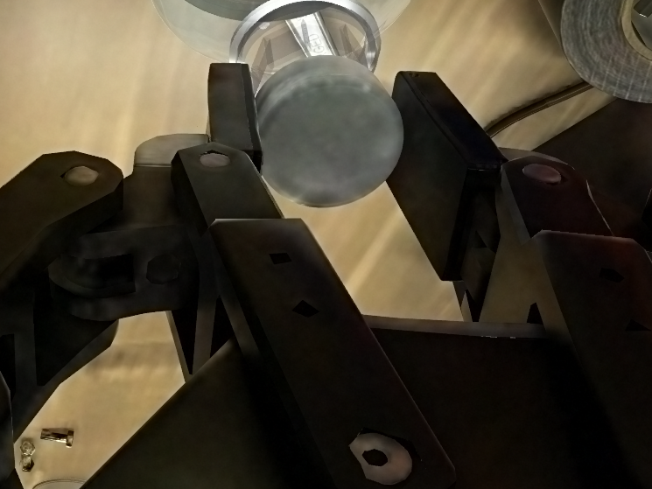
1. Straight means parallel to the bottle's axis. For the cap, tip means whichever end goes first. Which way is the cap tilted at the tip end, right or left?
Left

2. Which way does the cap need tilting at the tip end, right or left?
Right

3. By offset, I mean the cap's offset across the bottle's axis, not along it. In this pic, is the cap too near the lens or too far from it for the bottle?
Too far

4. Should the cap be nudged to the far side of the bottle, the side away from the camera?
No

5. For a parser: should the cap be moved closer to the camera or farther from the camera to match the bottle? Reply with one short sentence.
It should be moved closer to the camera.

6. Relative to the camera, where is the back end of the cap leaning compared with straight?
Toward the camera

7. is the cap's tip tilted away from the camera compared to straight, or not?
yes
